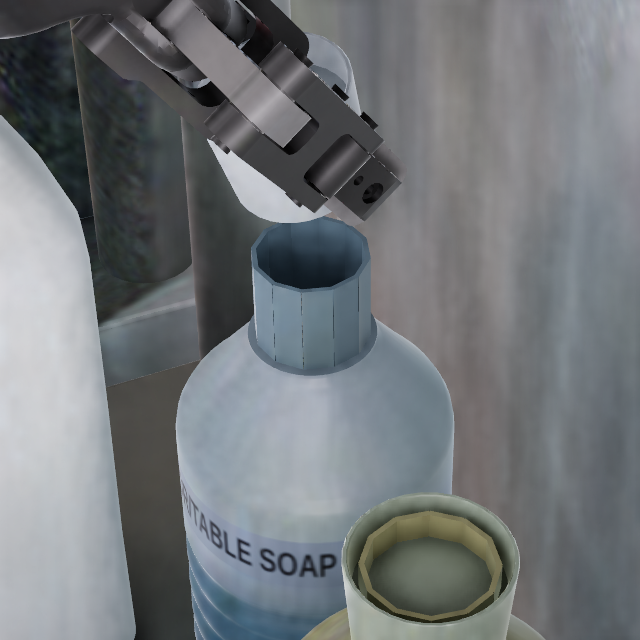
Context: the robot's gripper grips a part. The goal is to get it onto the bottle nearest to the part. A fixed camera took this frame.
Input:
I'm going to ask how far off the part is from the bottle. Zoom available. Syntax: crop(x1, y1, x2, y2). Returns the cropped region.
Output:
crop(180, 60, 450, 330)
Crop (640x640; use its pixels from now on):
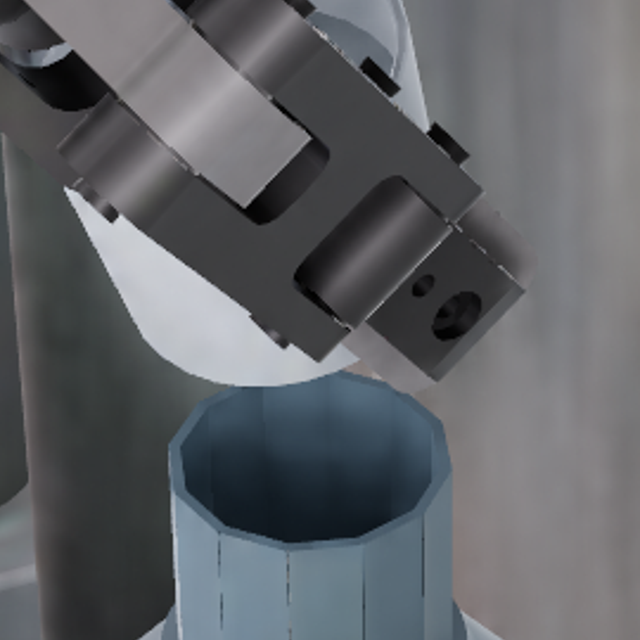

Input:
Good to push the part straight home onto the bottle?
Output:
Not yet. Swing the part's top 12° to the right and 10° away from the viewer, pivoting on its lower end. Shift the part 2 mm to the right. Then guide it straight on.

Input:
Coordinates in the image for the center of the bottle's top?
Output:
(309, 457)

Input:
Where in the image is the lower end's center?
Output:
(288, 262)

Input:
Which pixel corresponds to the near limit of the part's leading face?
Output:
(298, 386)

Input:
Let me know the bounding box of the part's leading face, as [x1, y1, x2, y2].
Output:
[129, 140, 450, 390]

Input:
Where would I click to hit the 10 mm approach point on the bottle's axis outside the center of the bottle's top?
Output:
(307, 392)

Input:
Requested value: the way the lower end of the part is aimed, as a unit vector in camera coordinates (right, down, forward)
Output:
[0.23, 0.60, 0.77]

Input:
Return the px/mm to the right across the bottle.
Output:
8.4

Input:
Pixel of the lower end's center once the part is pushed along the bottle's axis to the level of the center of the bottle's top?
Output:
(294, 460)

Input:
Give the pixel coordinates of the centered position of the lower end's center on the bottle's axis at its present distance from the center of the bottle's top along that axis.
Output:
(303, 259)
